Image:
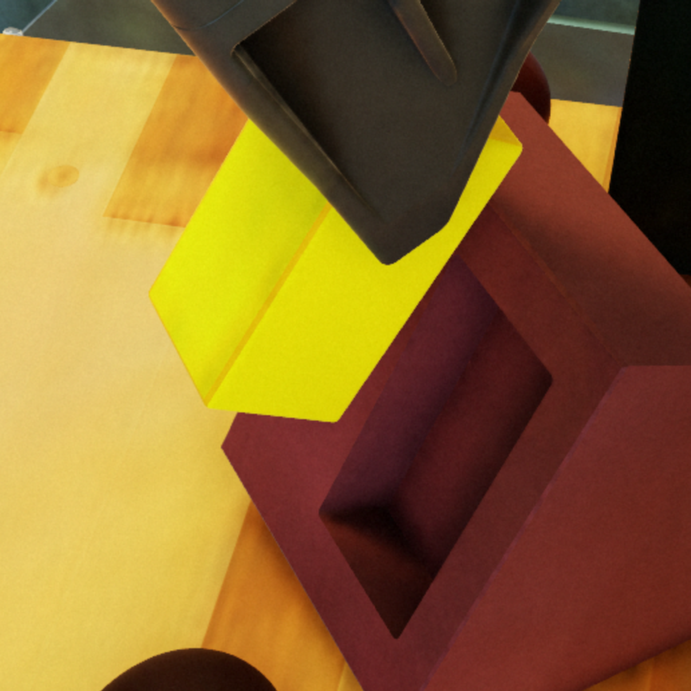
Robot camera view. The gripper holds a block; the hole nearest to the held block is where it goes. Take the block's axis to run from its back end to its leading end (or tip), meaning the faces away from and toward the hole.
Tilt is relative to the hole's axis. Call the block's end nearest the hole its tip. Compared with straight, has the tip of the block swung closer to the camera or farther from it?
farther
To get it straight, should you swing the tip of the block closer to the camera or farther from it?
closer
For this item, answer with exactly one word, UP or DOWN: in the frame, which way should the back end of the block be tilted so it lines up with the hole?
DOWN
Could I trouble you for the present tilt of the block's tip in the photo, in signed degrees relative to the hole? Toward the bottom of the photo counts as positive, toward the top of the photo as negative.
+7°
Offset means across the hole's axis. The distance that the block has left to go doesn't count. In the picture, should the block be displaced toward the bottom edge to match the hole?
Yes
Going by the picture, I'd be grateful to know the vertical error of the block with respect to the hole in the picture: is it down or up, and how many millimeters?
Up, 36.7 mm
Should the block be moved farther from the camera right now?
Yes
